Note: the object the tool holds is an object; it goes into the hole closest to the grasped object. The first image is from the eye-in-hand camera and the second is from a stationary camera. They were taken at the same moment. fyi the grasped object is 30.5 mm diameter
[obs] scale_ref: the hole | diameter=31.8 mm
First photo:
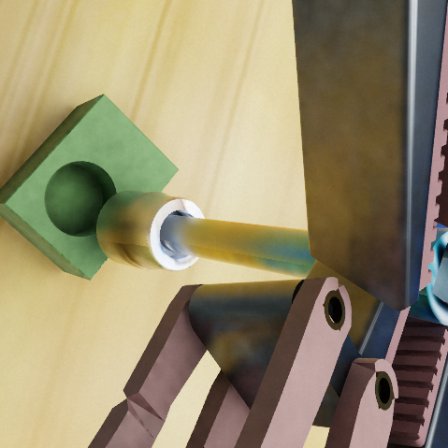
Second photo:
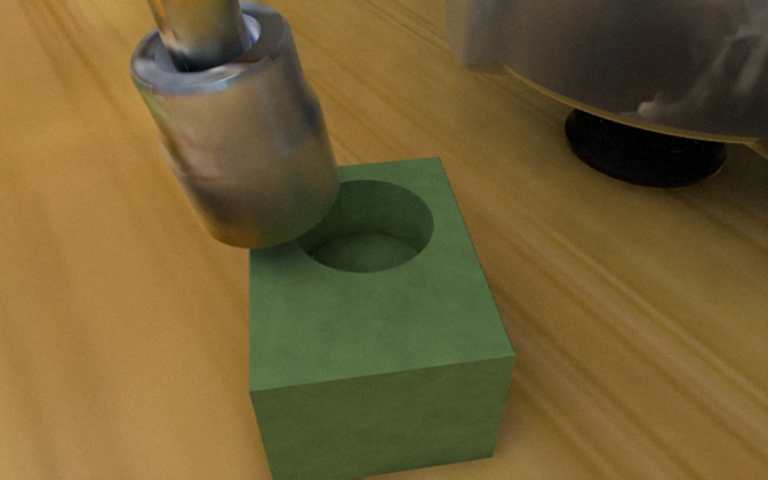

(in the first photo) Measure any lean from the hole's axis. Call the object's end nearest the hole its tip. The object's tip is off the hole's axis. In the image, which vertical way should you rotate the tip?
Down

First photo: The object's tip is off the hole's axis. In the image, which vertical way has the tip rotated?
Up

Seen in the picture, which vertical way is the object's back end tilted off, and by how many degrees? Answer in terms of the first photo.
Down, 2°

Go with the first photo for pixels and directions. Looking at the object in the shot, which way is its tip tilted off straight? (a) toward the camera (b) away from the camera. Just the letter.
a

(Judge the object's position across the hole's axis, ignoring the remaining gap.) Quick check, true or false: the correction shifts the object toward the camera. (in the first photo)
True

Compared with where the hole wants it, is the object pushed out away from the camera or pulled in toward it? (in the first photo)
Pushed out

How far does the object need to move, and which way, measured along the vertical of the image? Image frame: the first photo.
11 mm toward the top

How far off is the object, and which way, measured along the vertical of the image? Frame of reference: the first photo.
11 mm toward the bottom
